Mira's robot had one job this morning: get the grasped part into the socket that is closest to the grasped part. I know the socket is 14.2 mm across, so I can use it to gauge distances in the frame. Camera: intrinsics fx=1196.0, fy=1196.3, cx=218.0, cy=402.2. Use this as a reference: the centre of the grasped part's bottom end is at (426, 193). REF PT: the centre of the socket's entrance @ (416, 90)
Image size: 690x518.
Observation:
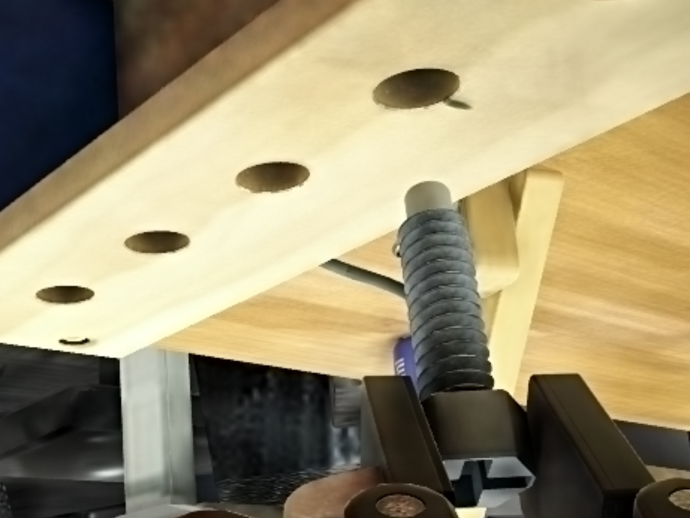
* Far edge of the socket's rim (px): (419, 109)
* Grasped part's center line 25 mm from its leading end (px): (446, 325)
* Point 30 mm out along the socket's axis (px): (435, 258)
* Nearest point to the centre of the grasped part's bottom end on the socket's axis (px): (429, 206)
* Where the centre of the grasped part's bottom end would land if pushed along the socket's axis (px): (413, 74)
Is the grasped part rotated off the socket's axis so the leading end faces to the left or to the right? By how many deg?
2° left
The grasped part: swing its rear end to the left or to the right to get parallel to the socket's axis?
Left
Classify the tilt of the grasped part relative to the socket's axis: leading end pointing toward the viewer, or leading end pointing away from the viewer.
Away
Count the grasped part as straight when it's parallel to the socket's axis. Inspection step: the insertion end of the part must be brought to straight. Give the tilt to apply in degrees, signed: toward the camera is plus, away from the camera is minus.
16°
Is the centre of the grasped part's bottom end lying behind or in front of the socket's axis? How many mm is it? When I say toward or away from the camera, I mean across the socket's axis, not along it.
6 mm in front
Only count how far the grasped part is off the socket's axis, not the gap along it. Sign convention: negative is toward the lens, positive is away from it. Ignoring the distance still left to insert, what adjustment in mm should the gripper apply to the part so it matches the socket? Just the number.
6
